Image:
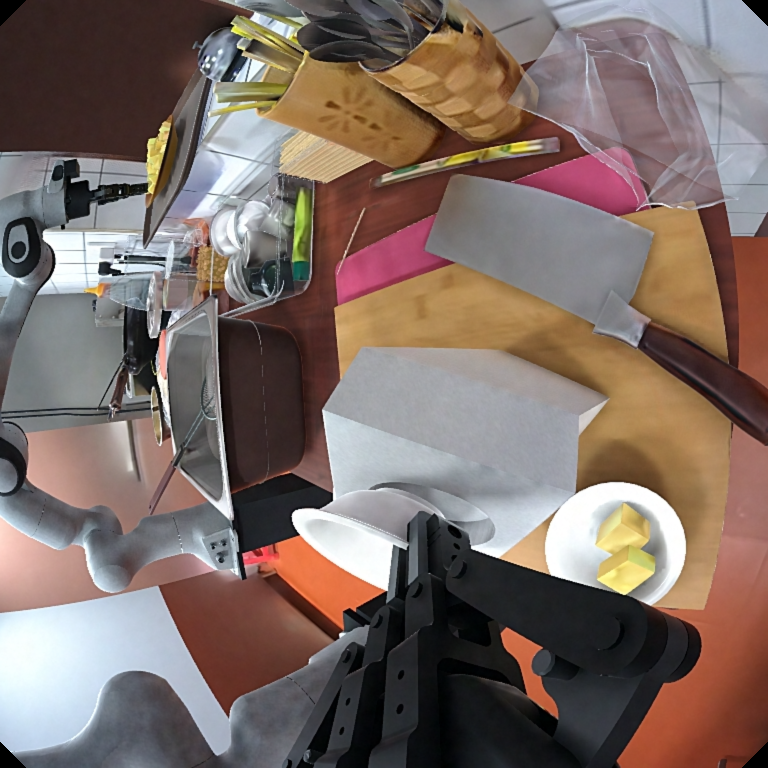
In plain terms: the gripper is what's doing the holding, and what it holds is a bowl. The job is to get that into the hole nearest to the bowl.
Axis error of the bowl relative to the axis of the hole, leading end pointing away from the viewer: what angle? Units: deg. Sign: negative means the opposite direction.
+1.2
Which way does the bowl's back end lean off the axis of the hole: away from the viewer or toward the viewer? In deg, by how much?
toward, 1.2°
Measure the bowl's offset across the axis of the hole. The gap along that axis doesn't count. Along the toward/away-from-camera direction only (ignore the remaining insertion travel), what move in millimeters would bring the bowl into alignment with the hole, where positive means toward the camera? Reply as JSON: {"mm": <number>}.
{"mm": -8.4}
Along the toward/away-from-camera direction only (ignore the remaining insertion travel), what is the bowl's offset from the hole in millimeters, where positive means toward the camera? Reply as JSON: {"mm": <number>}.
{"mm": 8.4}
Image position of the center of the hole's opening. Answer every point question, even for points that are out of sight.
(428, 518)
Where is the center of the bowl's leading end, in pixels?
(408, 510)
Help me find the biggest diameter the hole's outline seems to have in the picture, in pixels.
134 px
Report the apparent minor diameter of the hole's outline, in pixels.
52 px
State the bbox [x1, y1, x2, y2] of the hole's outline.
[365, 482, 495, 546]
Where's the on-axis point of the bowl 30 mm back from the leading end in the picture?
(383, 562)
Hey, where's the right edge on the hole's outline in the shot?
(492, 538)
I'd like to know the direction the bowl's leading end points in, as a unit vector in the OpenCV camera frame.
[0.42, -0.65, 0.63]
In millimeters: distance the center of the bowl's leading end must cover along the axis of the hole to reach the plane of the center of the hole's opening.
3.1 mm
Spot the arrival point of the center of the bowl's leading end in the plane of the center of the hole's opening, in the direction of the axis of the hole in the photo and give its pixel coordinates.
(410, 505)
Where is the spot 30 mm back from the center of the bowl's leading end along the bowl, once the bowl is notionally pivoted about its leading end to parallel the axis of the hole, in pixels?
(387, 564)
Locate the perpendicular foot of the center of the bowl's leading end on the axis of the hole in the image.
(427, 523)
